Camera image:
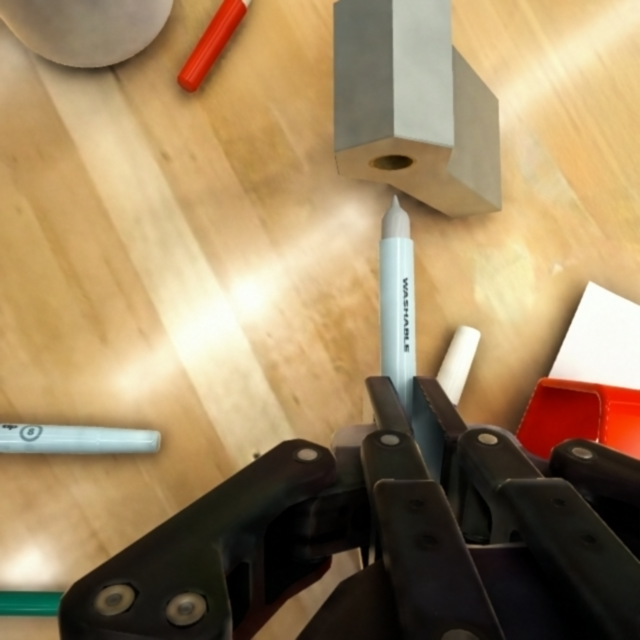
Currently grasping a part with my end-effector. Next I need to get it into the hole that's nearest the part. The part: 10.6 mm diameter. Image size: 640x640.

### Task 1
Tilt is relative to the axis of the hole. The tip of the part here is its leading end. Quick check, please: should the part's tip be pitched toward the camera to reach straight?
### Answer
Yes

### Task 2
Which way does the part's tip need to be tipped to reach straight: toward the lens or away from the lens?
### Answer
Toward the lens, by 2°.

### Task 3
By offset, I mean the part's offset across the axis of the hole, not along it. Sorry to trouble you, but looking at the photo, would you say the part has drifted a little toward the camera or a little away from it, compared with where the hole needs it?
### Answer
away

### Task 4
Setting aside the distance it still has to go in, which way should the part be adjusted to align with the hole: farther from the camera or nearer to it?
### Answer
Nearer

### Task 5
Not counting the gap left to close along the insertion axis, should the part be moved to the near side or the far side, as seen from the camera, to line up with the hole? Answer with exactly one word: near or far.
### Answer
near
